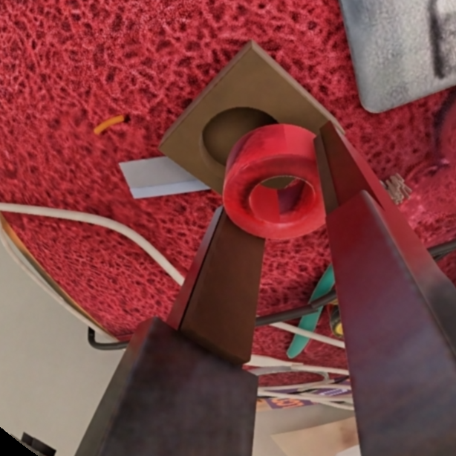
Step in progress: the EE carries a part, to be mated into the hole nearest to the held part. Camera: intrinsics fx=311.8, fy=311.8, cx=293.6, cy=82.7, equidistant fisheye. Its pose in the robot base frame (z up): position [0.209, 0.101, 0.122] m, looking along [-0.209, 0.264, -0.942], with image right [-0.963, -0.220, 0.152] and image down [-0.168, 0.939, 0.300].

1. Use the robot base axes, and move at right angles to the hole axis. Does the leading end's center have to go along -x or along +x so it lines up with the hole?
+x
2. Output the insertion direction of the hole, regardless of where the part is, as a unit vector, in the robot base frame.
[0.00, 0.00, -1.00]
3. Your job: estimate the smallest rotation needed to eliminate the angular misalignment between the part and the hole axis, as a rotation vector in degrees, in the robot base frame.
[4, -2, 0]
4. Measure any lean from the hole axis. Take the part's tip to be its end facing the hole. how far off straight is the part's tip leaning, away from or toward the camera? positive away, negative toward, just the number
-4°
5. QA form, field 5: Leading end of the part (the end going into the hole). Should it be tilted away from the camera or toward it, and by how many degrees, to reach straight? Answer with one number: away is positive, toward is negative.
4°
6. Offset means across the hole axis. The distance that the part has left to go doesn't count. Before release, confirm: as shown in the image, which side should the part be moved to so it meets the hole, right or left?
Left
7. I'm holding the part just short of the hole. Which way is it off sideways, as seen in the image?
Right.
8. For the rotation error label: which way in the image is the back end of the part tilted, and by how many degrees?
Left, 3°
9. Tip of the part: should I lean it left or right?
Left.
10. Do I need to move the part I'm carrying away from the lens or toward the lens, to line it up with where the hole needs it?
I need to move it away from the lens.
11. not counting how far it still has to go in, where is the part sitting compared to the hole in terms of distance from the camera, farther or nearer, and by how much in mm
nearer, 3.1 mm
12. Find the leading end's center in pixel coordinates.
(278, 167)
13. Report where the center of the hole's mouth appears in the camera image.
(243, 147)
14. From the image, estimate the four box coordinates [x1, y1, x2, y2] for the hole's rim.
[199, 106, 286, 183]
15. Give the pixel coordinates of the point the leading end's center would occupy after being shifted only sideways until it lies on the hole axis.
(243, 179)
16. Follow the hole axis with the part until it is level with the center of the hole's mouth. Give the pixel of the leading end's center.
(272, 137)
